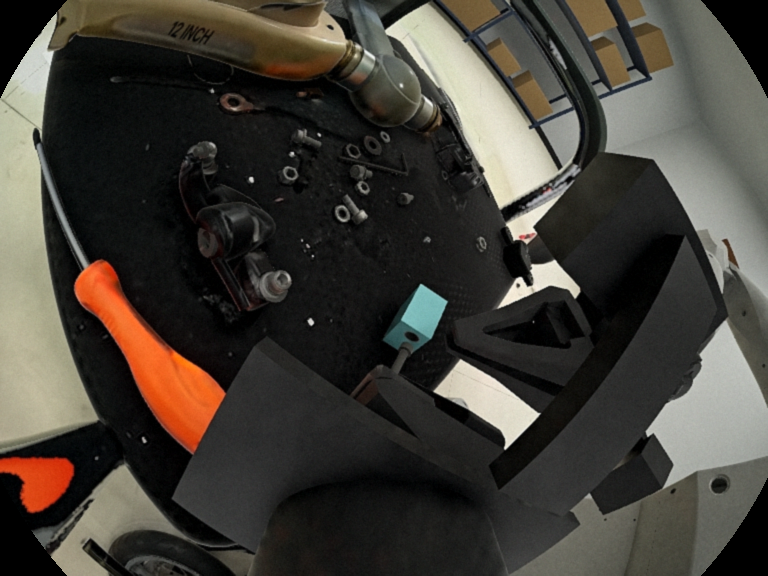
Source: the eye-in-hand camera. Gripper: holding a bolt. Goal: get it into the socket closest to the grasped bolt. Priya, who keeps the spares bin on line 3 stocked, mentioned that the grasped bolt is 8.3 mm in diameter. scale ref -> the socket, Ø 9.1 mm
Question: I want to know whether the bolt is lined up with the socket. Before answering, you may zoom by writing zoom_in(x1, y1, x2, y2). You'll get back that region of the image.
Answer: zoom_in(340, 310, 440, 410)
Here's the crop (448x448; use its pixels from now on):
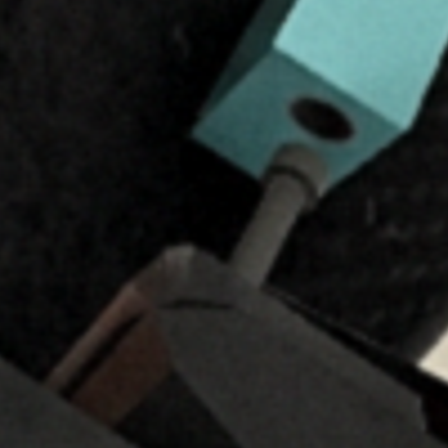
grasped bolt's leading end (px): [303, 162]
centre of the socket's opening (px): [321, 120]
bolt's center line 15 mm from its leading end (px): [259, 242]
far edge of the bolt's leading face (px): [294, 180]
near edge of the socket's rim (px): [329, 104]
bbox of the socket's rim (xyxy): [290, 98, 352, 141]
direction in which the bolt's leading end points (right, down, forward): [0.41, -0.53, 0.74]
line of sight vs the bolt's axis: 49°
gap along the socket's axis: 8.1 mm
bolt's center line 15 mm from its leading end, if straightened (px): [255, 255]
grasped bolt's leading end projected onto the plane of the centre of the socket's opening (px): [327, 114]
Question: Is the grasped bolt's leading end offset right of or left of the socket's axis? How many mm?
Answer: 0.4 mm right
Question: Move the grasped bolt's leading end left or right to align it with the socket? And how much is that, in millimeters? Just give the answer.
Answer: 0.4 mm left
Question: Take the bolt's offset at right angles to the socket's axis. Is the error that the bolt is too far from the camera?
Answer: No
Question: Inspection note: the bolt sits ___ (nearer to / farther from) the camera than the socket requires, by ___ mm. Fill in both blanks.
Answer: Nearer to, 2.0 mm
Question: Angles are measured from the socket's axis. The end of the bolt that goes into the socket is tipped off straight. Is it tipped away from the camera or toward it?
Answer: away
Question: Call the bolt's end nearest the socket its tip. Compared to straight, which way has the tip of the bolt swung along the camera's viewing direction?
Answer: Away from the camera
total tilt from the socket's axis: 12°
